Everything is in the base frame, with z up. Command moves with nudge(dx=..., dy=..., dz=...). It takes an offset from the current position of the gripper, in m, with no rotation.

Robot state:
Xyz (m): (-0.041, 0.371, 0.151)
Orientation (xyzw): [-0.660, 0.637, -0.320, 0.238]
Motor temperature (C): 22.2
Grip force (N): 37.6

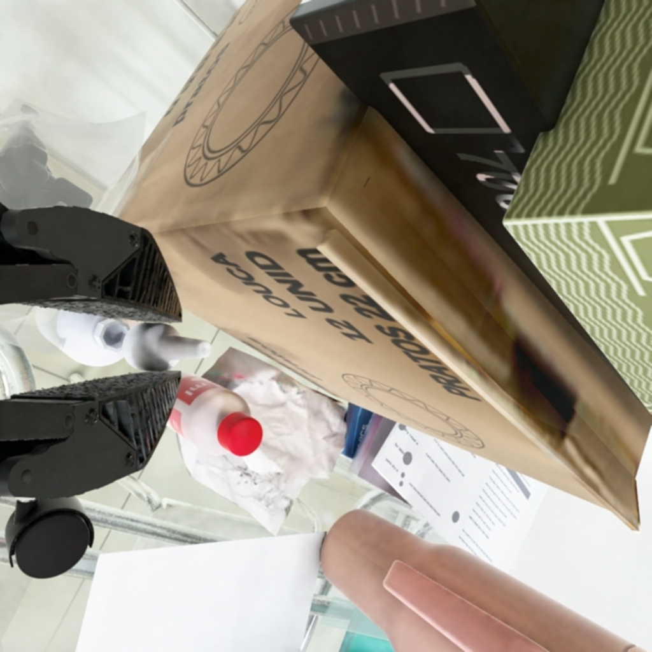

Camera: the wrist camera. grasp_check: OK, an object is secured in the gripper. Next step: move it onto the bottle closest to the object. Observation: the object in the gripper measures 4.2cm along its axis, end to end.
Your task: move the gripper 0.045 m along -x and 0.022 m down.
nudge(dx=-0.045, dy=0.000, dz=-0.022)
